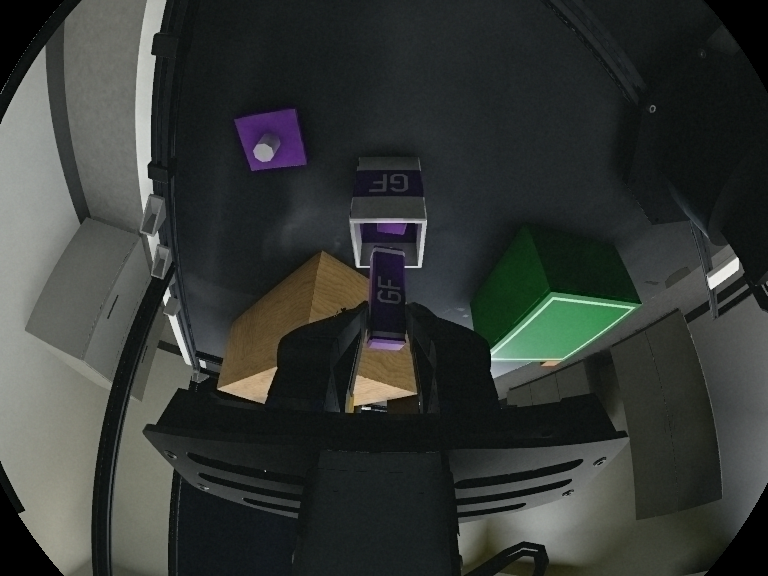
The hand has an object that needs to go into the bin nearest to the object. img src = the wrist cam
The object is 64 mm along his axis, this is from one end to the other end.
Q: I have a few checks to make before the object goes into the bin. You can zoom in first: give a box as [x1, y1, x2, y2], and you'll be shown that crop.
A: [280, 130, 490, 340]
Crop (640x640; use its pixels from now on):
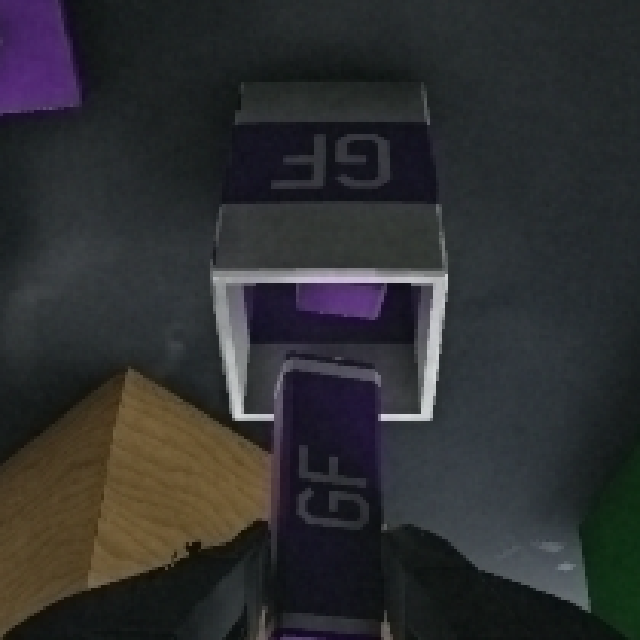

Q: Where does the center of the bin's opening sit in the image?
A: [330, 353]

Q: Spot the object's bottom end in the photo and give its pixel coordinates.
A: [327, 370]

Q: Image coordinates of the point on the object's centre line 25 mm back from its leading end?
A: [325, 471]

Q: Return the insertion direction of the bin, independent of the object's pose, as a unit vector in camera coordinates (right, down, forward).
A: [0.02, -0.82, 0.57]

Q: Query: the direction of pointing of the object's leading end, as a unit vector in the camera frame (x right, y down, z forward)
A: [0.02, -0.87, 0.50]

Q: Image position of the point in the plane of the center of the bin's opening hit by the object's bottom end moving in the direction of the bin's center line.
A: [327, 330]

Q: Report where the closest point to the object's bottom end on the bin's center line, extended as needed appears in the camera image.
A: [329, 393]

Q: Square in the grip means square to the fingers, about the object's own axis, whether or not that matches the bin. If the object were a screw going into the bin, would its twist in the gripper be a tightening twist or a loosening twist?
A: It would be a tightening twist of 14 degrees.

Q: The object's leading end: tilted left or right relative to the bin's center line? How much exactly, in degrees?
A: 0 degrees

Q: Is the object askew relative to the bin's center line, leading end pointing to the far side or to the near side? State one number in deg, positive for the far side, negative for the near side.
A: -5

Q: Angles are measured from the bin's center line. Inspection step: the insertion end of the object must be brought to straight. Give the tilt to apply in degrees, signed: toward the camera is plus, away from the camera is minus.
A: -5°

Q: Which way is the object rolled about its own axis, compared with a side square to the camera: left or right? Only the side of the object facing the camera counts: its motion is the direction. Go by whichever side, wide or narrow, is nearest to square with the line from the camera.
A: Right

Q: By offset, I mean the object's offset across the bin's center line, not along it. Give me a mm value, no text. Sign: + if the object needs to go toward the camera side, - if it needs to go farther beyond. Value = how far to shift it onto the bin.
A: -7.5

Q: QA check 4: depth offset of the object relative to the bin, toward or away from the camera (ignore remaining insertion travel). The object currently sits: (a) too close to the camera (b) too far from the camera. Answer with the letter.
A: a
